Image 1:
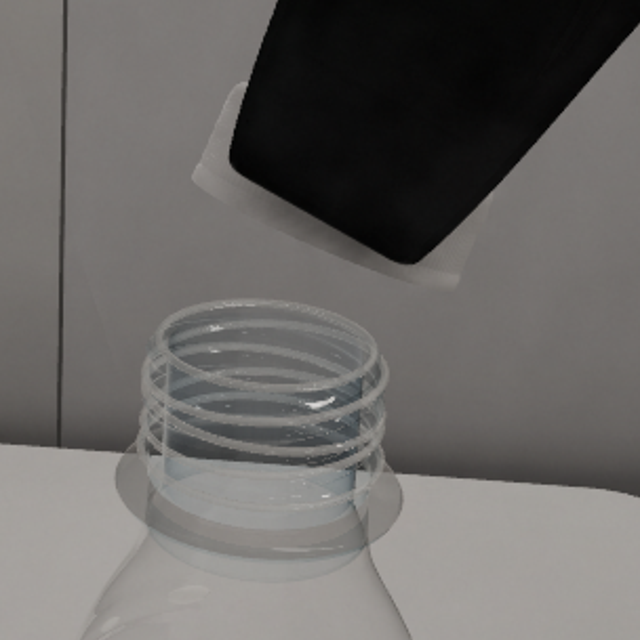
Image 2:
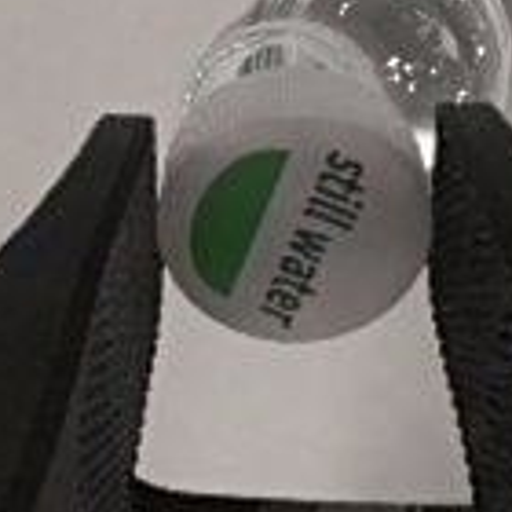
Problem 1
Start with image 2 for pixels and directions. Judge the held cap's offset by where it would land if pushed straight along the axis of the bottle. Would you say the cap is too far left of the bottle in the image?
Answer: No

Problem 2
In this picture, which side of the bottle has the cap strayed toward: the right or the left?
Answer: It has strayed toward the right.

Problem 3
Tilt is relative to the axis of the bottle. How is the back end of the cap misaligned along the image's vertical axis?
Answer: Tilted down

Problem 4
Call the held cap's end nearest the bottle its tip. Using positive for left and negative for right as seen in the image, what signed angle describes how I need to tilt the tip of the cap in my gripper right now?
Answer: -11.5°

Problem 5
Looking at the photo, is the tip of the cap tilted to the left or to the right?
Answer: To the left.

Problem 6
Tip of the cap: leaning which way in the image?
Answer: Left

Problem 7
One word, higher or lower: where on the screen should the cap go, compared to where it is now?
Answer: higher
